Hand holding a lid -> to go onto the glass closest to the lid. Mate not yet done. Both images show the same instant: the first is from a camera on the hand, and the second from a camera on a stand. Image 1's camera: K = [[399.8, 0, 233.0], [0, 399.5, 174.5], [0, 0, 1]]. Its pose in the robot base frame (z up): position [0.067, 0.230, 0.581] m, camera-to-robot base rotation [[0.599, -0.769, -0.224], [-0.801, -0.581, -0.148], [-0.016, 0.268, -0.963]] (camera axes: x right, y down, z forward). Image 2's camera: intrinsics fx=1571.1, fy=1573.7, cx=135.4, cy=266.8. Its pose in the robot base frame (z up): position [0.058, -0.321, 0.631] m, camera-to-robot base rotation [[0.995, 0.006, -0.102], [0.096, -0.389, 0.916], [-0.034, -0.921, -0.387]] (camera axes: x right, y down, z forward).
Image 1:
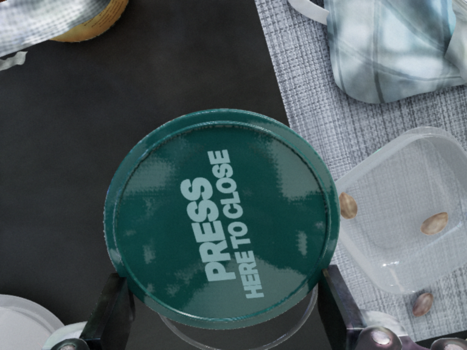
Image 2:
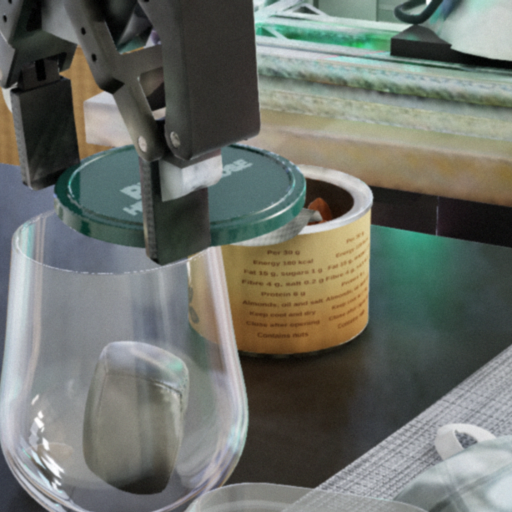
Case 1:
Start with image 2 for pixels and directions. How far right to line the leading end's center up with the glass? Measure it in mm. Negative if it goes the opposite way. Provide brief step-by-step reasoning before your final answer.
Leading end at [179, 198], glass at [115, 234]
Gap along the axis ≈ 5.5 mm
Pushed straight on, it lands at [179, 213]
Its miss has a component of 65.0 px right
Scale that way ≈ 2.86 px/mm
Offset = 65.0 / 2.86 = 22.7 mm
So: -22.7
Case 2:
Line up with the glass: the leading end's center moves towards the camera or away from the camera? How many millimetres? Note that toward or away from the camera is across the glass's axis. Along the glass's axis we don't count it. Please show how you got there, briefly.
Image 2: leading end at [179, 198], glass at [115, 234]
Image 1: leading end at [222, 223], glass at [233, 283]
Let g be the gap along the axis, d the offset away from image 2's camera, and s the offset to the right in image 2
s ≈ 22.7 mm
In image 2 it looks 11.7 mm out along the axis: 0.93 g + 0.37 d - 0.01 s = 11.7
In image 1 it looks -4.9 mm across the axis (right is positive): -0.87 d + 0.49 s = -4.9
Solving: g = 5.5 mm, d = 18.4 mm
So: 18.4 mm towards
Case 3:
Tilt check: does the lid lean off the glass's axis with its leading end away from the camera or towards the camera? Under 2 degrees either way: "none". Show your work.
If it were straight, the lid would be seen about 70° from end-on
It's seen about 67° from end-on
Its rear end leans 70 - 67 = 3° towards the camera, so its leading end points away from the camera
So: Away
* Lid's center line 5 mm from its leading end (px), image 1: [222, 229]
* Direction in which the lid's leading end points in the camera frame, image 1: [-0.02, -0.29, 0.96]
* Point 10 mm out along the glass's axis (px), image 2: [114, 207]
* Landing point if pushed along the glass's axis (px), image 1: [223, 218]
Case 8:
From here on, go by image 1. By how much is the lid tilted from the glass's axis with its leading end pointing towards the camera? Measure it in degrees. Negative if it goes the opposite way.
1
